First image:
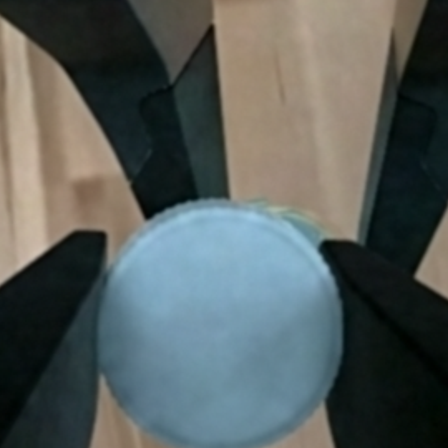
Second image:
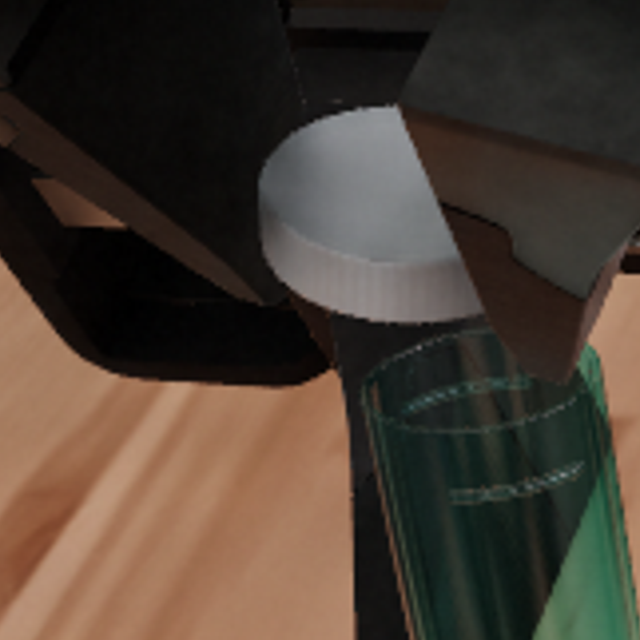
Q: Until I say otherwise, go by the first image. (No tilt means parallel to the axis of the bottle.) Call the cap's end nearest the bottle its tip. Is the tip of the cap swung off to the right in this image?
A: No.

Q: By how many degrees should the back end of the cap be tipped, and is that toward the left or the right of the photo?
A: 12.0°, toward the left.

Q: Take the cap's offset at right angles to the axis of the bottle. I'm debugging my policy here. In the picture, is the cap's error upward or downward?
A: Downward

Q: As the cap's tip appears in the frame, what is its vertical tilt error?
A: Tip tilted up

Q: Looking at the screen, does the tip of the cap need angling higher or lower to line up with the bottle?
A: Lower

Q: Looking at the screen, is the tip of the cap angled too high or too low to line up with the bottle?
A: Too high

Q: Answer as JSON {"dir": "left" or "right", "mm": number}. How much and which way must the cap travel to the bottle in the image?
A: {"dir": "right", "mm": 4.4}

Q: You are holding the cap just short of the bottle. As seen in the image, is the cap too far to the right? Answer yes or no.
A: No
